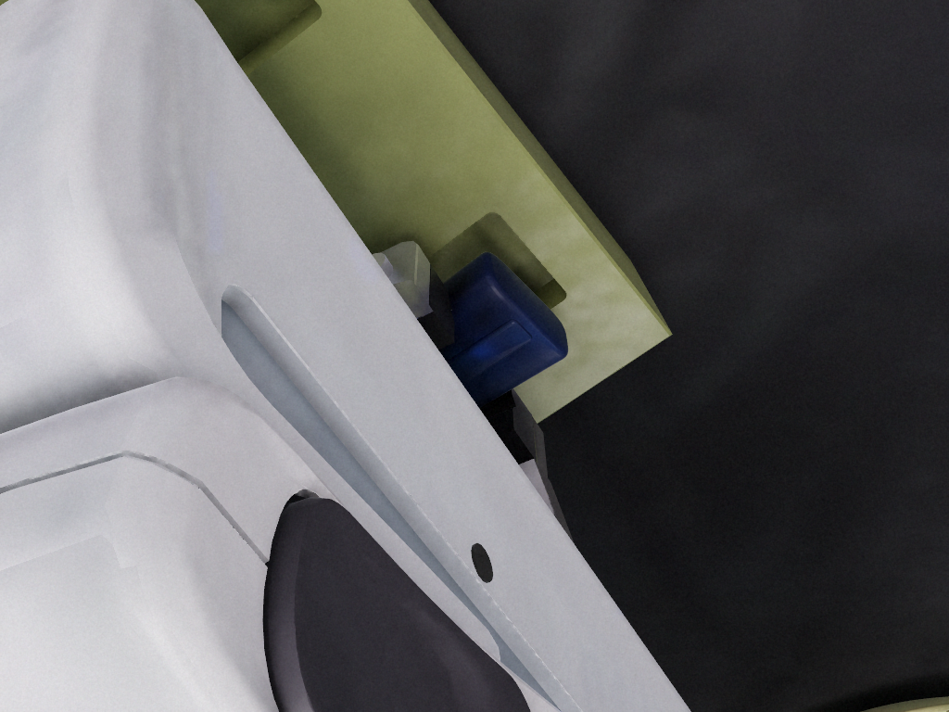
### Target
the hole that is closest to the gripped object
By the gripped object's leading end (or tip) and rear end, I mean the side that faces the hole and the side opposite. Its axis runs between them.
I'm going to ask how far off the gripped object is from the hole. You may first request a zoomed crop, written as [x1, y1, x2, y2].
[250, 110, 650, 510]
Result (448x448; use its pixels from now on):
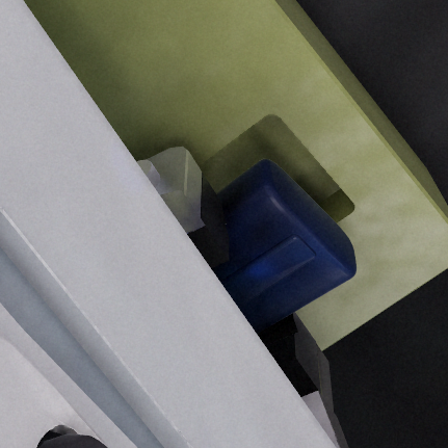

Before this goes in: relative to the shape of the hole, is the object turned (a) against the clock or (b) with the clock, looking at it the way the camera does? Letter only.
a

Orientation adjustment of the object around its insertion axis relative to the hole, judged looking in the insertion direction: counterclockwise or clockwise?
clockwise

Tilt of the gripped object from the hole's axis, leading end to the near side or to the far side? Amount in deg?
5° to the far side

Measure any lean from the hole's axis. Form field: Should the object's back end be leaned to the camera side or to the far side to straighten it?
The back end should be leaned 5° to the far side.

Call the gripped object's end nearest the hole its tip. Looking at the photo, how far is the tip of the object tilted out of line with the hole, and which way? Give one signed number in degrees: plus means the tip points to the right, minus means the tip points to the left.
13°

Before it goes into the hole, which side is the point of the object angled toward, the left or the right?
It's angled toward the right.

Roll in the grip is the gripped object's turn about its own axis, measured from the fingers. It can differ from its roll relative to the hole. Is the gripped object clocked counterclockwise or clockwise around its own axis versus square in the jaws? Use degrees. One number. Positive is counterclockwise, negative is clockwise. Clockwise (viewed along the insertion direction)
+13
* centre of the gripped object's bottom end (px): (231, 249)
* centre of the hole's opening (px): (226, 226)
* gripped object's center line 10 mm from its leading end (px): (229, 282)
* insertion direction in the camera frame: [-0.20, -0.61, 0.76]
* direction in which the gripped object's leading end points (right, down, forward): [0.03, -0.60, 0.80]
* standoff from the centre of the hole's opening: 6.9 mm
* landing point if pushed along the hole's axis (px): (224, 227)
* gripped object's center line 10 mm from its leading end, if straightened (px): (242, 283)
